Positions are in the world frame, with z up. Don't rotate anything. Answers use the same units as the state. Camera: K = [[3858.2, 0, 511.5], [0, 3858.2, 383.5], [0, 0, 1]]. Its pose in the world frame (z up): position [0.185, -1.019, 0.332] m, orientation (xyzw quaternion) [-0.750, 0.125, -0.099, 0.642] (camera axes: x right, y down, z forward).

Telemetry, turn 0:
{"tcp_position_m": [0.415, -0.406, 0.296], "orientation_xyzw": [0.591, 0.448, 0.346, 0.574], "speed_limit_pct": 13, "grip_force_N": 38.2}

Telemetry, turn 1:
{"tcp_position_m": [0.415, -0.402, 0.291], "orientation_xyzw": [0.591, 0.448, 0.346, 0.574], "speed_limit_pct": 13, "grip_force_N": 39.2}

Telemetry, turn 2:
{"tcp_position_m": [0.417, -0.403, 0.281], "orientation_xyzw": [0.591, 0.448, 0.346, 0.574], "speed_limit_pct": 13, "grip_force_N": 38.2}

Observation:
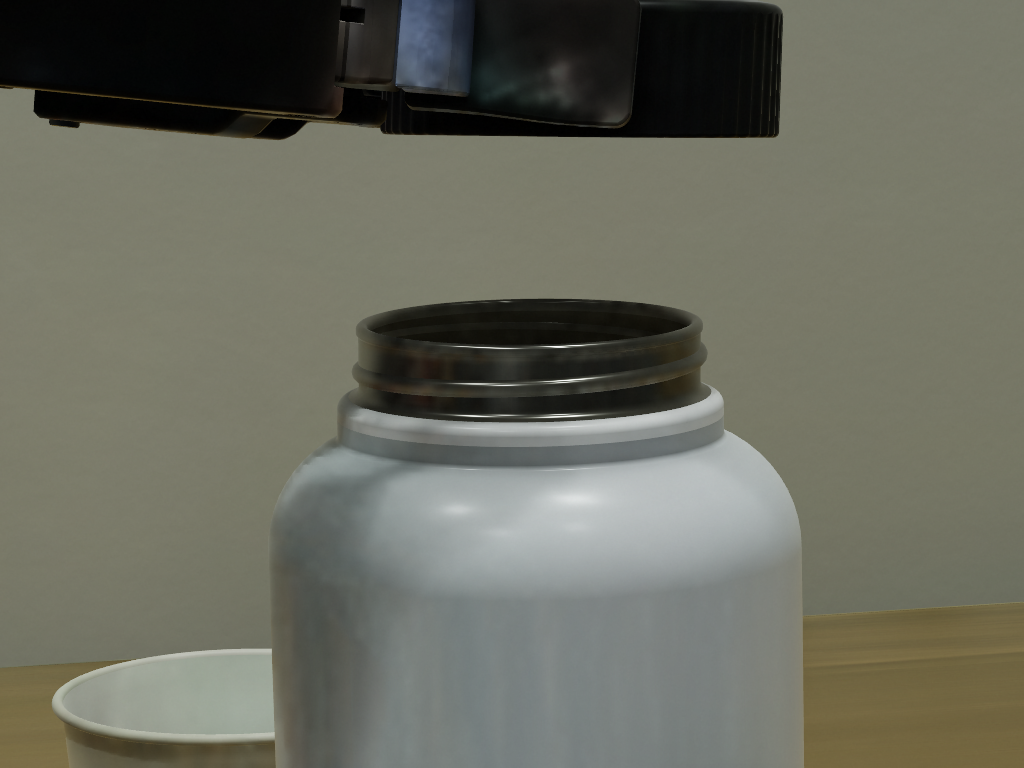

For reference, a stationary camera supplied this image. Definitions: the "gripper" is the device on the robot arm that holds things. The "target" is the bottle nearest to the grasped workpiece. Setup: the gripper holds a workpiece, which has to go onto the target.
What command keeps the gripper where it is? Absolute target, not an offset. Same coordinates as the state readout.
[0.417, -0.403, 0.281]

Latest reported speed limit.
13%

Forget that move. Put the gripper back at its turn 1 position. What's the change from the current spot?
[-0.002, 0.001, 0.010]
